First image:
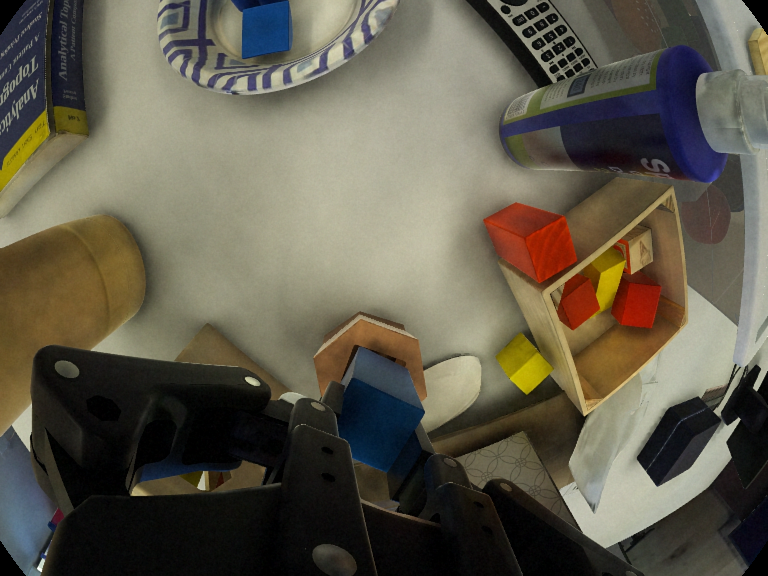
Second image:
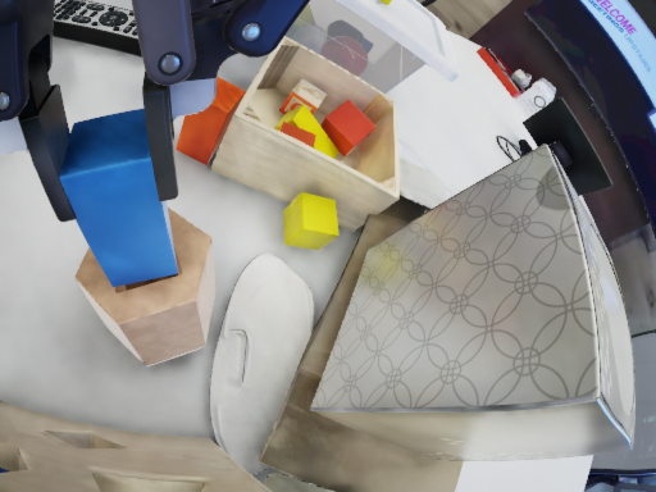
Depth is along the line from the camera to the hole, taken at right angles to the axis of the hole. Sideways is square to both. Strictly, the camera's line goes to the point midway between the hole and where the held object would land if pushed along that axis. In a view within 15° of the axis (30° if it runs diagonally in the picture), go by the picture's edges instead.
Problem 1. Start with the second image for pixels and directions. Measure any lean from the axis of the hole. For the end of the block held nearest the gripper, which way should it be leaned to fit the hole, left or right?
right

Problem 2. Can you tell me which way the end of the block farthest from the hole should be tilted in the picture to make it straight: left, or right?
Right

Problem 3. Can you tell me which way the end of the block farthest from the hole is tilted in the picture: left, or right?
Left

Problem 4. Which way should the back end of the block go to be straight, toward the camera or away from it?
Away from the camera, by 3°.

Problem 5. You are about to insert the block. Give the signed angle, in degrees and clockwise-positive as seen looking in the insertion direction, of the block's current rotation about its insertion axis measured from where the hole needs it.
+7°
